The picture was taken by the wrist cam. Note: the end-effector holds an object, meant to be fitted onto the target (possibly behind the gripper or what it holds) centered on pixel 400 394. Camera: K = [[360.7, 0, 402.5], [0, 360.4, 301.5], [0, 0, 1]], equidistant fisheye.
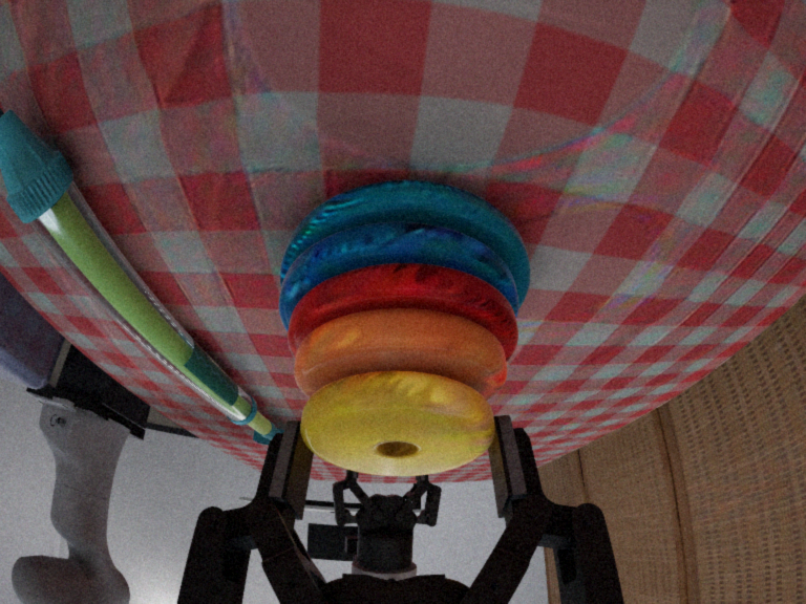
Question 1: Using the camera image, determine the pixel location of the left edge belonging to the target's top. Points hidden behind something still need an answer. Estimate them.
(300, 391)
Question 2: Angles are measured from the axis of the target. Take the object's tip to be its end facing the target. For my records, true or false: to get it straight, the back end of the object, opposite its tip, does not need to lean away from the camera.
False
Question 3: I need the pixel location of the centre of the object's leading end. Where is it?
(397, 418)
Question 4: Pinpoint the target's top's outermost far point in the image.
(400, 422)
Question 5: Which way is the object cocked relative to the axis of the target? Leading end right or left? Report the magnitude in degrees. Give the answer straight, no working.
1 deg right
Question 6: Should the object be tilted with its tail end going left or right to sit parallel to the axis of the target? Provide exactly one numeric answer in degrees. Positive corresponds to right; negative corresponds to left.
1
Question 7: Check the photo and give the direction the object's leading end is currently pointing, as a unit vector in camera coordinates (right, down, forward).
[0.00, -0.70, 0.71]
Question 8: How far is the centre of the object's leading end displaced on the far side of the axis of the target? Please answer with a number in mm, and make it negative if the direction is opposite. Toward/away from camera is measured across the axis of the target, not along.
6
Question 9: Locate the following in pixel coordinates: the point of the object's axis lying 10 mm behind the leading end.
(397, 440)
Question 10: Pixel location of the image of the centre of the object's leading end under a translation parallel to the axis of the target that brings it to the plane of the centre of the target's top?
(397, 399)
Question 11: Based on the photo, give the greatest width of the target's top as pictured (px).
206
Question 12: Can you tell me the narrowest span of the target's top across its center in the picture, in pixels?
75
